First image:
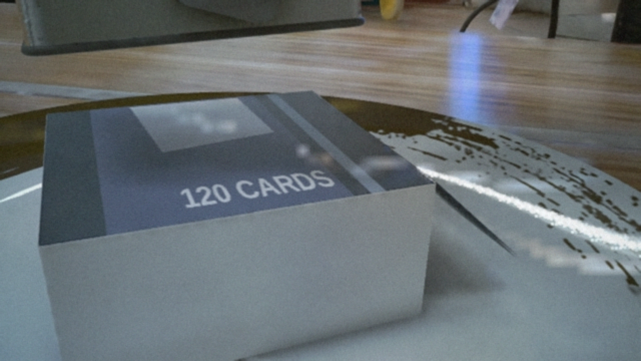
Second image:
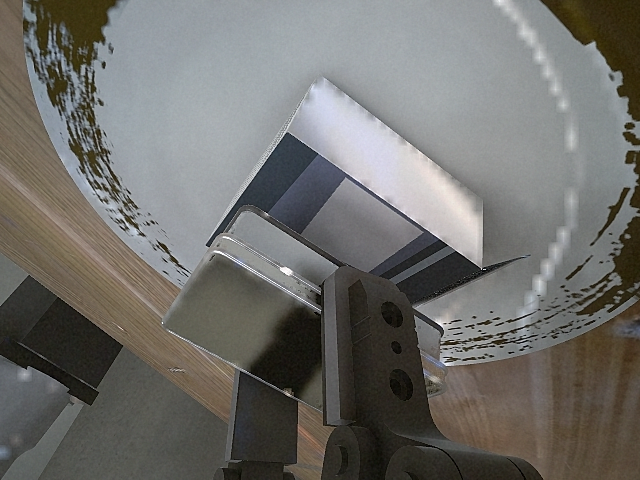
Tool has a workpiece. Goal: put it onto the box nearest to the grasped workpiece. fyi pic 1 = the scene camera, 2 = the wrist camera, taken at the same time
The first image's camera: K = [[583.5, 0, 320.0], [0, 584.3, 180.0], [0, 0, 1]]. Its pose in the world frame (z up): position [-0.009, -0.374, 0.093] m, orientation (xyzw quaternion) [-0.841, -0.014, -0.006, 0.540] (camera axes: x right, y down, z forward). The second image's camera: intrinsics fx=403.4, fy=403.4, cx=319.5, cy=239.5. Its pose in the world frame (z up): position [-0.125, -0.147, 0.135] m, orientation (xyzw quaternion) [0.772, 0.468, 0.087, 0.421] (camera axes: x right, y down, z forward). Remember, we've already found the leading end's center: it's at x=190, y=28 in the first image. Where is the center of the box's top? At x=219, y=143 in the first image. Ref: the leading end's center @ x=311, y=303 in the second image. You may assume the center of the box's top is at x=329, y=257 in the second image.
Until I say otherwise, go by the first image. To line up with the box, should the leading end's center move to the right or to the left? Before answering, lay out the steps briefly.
Leading end at x=190, y=28, box at x=219, y=143
Gap along the axis ≈ 27.5 mm
Pushed straight on, it lands at x=197, y=134
Its miss has a component of 22.1 px to the left
Scale that way ≈ 3.92 px/mm
Offset = 22.1 / 3.92 = 5.6 mm
So: Right

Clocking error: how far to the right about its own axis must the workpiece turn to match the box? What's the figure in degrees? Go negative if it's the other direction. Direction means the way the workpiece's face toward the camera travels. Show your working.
Across its leading end, its midline runs from x=25, y=42 to x=327, y=17
Matched to the box, that would run from x=25, y=42 to x=328, y=17
So it's rolled about 2° to the right
So: -2

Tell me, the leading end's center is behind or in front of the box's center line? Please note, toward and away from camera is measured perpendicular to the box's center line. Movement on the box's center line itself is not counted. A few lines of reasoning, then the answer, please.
The first image: leading end at x=190, y=28, box at x=219, y=143
The second image: leading end at x=311, y=303, box at x=329, y=257
Let g be the gap along the axis, d the offset away from the first image's camera, and s the offset to the right in the first image
s ≈ -5.6 mm
In the first image it looks 28.1 mm out along the axis: 0.93 g + 0.36 d + 0.01 s = 28.1
In the second image it looks 16.5 mm out along the axis: 0.8 g - 0.5 d + 0.33 s = 16.5
Solving: g = 27.5 mm, d = 7.3 mm
So: Behind

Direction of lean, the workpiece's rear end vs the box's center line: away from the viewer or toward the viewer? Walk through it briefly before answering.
If it were straight, the workpiece would be seen about 80° from end-on
It's seen about 84° from end-on
Its rear end leans 84 - 80 = 4° away from the viewer, so its leading end points toward the viewer
So: Away
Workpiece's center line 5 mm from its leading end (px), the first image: x=187, y=7
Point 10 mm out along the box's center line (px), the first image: x=218, y=105
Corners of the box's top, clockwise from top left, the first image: x=45, y=112, x=315, y=89, x=443, y=182, x=34, y=247
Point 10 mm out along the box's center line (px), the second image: x=322, y=277
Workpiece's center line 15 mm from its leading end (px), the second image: x=298, y=342
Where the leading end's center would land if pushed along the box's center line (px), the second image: x=331, y=242

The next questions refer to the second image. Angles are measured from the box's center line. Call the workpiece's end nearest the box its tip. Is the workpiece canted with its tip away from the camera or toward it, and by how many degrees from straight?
Tip away from the camera, 5°

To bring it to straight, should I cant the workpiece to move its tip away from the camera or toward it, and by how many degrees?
Tip toward the camera, 5°
